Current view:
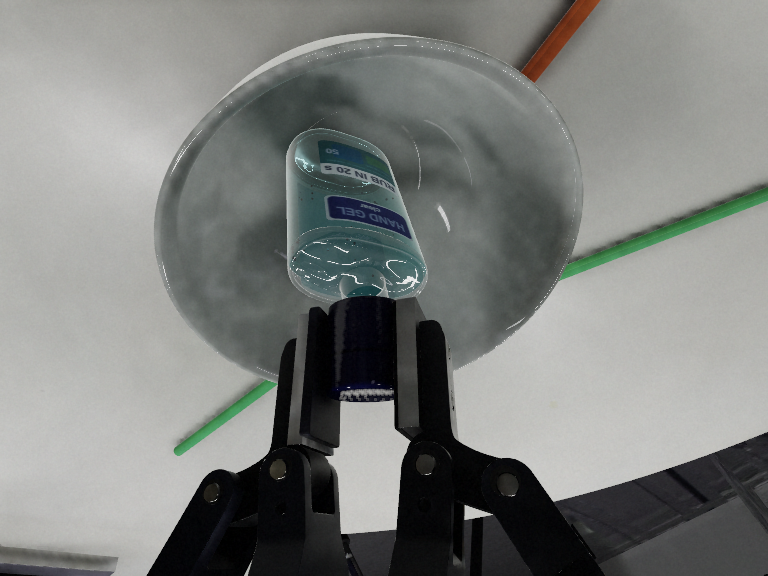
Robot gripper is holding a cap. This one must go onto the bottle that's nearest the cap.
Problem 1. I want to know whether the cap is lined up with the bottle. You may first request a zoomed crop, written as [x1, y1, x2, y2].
[200, 210, 450, 460]
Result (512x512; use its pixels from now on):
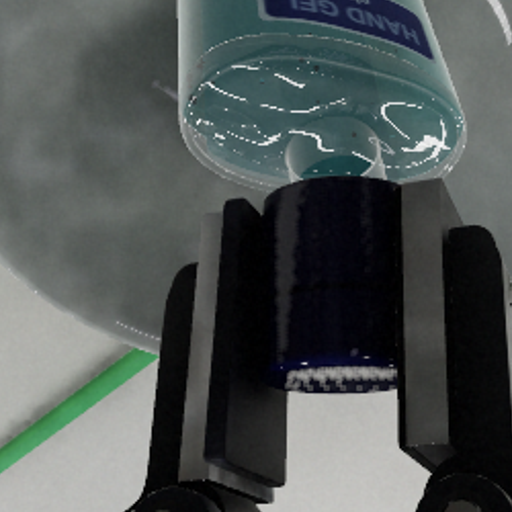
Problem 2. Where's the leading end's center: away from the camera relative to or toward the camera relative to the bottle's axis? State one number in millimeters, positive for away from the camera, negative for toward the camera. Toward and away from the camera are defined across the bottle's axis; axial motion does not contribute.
-2
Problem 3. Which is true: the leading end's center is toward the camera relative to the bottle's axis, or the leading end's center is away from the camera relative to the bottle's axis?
toward
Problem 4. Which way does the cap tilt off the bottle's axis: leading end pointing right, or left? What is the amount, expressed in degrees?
right, 9°
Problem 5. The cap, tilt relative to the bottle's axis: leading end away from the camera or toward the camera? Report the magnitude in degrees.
toward, 24°
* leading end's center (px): (342, 204)
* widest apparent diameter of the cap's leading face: 157 px
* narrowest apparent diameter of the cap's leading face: 55 px
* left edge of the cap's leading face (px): (264, 206)
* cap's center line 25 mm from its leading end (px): (344, 370)
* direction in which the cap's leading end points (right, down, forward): [-0.02, -0.92, 0.39]
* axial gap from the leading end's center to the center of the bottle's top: 14 mm
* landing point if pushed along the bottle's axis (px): (330, 141)
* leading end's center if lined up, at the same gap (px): (343, 215)
